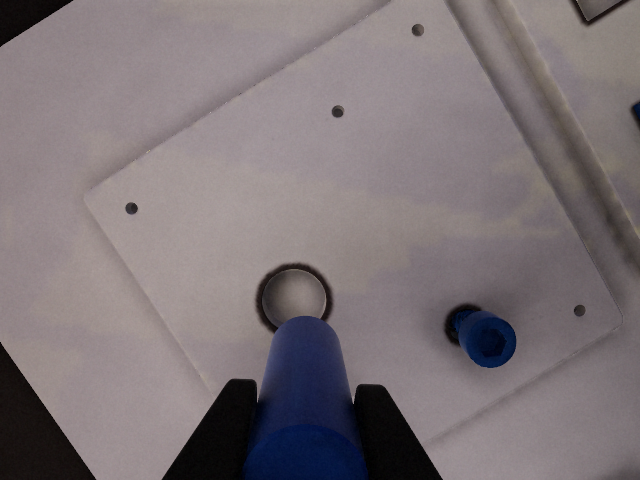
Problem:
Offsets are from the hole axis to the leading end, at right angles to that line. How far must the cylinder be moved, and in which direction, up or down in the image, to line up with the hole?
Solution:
4.8 mm up

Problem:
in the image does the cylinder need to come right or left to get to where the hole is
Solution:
left

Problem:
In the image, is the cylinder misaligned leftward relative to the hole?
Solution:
No
